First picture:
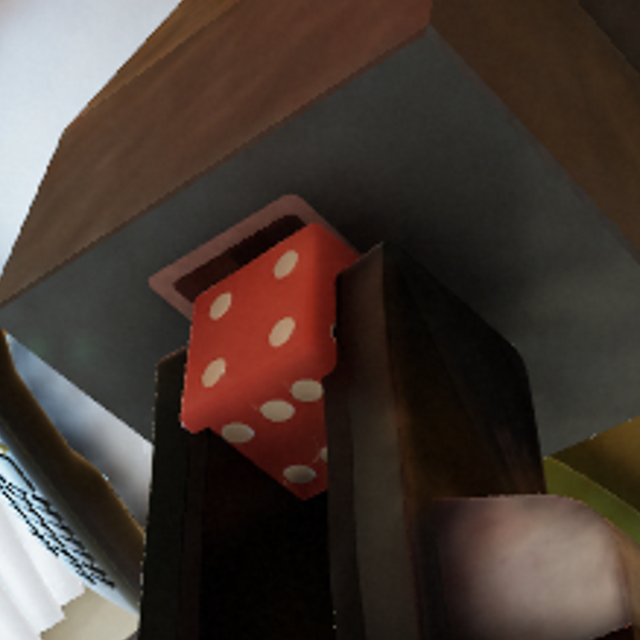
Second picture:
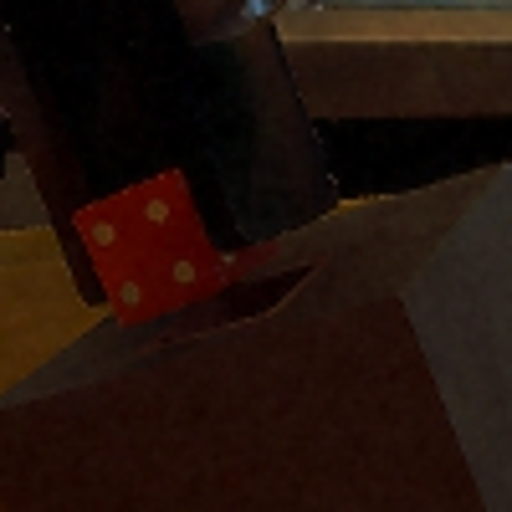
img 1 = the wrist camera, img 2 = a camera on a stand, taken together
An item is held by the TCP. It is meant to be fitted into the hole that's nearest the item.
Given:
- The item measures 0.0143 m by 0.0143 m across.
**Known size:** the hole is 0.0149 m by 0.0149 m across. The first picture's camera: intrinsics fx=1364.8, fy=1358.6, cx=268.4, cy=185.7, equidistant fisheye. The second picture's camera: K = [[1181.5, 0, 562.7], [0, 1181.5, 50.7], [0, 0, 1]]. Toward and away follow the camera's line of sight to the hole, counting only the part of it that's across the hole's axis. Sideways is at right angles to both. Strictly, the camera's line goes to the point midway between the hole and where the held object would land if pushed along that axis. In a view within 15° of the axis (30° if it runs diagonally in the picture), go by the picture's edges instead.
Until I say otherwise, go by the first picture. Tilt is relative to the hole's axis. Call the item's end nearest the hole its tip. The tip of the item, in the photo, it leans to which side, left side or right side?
left

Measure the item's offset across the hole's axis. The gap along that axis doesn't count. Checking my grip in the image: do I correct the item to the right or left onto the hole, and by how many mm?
Left, 2 mm

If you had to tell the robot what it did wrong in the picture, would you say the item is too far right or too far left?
I'd say it's too far right.

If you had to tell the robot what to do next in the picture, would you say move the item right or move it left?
I'd say move it left.

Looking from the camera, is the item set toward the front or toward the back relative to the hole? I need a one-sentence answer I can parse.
It is set toward the front.

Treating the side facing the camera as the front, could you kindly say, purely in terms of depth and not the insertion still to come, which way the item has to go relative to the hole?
Toward the back

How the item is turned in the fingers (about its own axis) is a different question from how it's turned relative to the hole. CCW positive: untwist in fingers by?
-3.9°
